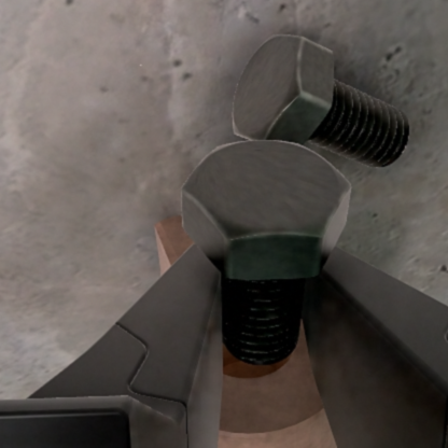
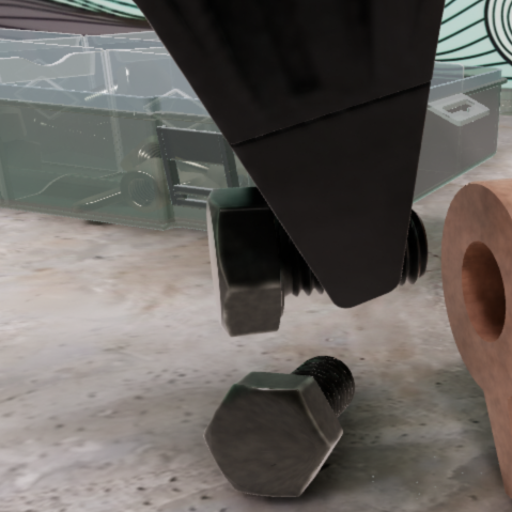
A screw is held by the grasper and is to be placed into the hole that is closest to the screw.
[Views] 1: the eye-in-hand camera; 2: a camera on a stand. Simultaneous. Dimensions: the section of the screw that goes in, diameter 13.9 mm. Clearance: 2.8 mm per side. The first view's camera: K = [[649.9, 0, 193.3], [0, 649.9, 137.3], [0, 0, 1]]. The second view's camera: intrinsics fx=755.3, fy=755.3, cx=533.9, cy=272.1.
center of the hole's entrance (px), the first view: (246, 335)
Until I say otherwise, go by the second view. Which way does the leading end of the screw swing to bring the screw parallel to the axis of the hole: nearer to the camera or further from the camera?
further
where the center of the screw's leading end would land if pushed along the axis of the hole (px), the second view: (479, 237)
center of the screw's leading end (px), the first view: (259, 335)
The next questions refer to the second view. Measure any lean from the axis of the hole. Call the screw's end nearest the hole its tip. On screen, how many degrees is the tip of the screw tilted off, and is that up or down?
2°, down
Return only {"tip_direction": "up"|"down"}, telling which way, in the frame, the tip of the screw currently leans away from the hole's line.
{"tip_direction": "down"}
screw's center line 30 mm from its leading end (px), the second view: (239, 261)
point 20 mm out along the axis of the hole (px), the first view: (242, 261)
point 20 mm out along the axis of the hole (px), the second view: (380, 308)
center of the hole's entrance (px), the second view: (482, 291)
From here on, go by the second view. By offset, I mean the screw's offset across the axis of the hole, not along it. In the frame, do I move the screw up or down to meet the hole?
down
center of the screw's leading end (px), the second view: (417, 245)
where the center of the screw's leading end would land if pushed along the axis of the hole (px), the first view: (260, 380)
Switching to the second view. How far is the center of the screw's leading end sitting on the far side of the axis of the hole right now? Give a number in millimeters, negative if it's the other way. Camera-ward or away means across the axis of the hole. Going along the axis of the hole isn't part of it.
-2.2
